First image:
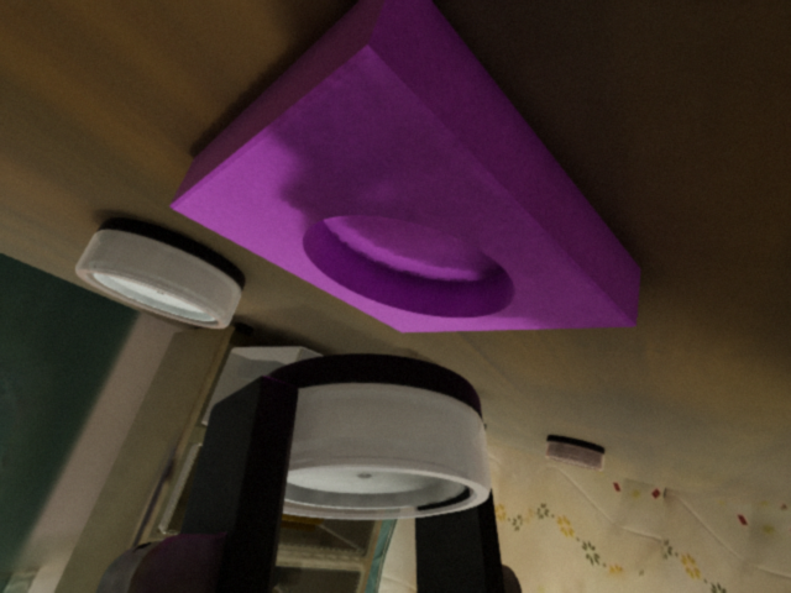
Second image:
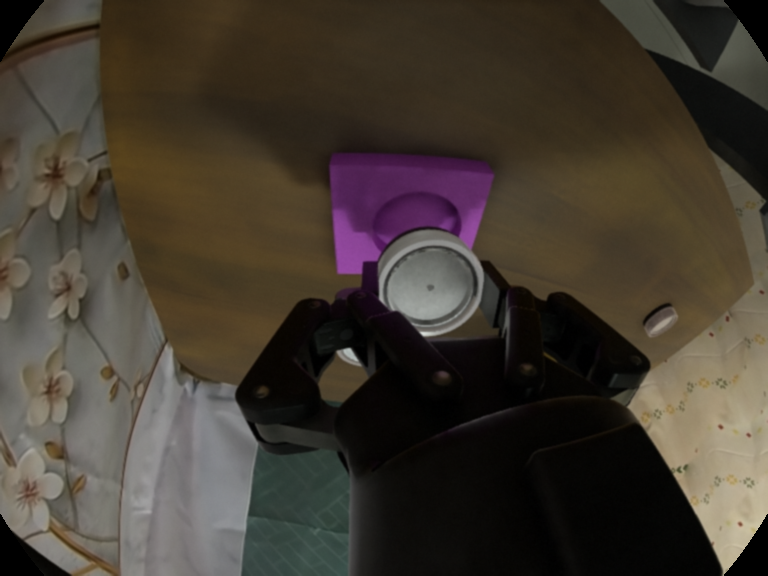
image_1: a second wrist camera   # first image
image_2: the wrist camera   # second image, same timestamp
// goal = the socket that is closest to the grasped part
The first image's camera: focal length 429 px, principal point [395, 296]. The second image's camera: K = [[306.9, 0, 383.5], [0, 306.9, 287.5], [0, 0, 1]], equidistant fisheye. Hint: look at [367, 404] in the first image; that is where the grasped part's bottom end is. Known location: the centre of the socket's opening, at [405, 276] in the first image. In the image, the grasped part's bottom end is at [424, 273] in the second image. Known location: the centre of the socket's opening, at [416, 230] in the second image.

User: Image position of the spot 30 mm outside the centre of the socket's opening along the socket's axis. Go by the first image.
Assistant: [376, 378]

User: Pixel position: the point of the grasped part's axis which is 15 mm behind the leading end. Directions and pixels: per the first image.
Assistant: [365, 463]

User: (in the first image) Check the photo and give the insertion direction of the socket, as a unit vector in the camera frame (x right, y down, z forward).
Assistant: [0.26, -0.91, 0.34]

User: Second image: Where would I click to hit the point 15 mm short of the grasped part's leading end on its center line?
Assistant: [429, 285]

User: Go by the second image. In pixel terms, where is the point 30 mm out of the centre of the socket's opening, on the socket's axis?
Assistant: [422, 262]

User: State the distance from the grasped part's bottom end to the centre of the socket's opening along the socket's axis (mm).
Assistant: 36.9

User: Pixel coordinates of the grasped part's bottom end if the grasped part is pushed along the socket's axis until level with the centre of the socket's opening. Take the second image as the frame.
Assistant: [418, 233]

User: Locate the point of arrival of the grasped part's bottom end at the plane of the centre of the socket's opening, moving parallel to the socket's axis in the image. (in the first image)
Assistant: [402, 279]

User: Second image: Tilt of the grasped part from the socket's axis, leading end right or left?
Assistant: Left

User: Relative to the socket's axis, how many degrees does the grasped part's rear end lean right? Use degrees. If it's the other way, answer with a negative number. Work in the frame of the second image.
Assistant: 5

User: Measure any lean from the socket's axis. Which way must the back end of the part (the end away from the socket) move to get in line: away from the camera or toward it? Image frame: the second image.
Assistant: Away from the camera

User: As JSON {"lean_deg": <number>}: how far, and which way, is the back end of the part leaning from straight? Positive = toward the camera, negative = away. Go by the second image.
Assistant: {"lean_deg": 21}

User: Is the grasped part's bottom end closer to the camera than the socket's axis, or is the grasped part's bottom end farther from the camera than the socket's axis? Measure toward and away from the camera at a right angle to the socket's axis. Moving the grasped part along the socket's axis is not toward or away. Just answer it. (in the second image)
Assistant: Farther

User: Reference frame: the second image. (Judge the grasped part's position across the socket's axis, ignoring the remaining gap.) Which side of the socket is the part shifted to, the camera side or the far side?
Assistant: The far side, 2.6 mm.
